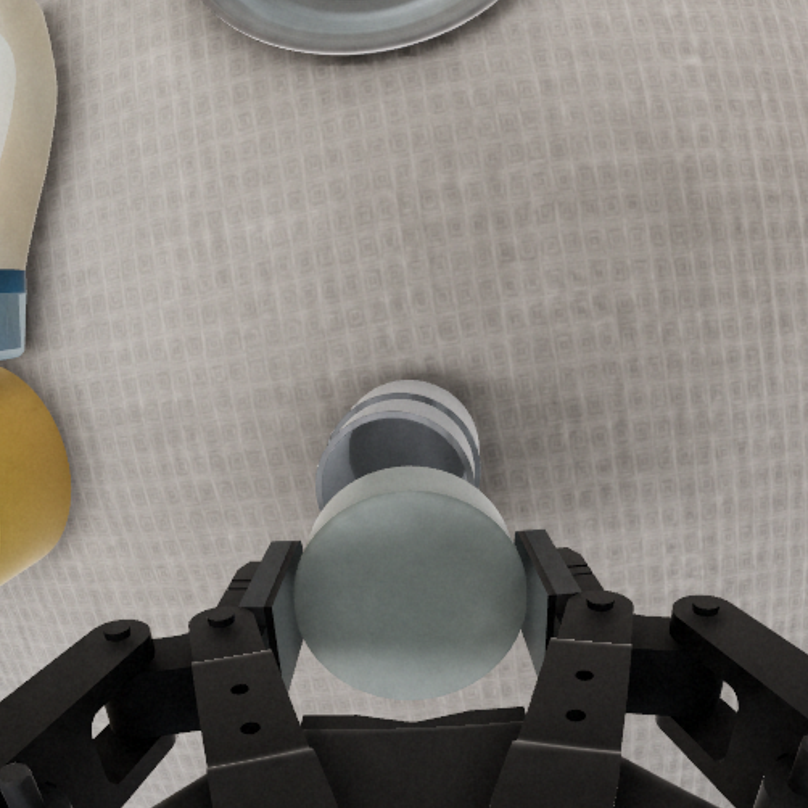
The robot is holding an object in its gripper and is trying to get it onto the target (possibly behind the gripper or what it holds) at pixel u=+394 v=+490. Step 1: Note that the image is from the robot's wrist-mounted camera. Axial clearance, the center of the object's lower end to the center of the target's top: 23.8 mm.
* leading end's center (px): [409, 566]
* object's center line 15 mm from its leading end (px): [410, 591]
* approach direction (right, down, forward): [0.12, -0.20, 0.97]
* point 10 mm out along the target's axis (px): [390, 501]
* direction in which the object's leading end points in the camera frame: [0.03, -0.19, 0.98]
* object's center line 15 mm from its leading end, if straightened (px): [403, 592]
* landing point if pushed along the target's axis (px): [416, 532]
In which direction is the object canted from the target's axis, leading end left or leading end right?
left
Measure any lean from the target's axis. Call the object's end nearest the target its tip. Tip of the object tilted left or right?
Left
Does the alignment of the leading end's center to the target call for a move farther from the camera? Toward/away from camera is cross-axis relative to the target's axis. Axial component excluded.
no
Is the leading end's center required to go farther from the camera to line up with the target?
no
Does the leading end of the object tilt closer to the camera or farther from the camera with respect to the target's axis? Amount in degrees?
2° farther
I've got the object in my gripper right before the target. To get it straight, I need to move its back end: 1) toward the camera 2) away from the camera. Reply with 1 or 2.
2
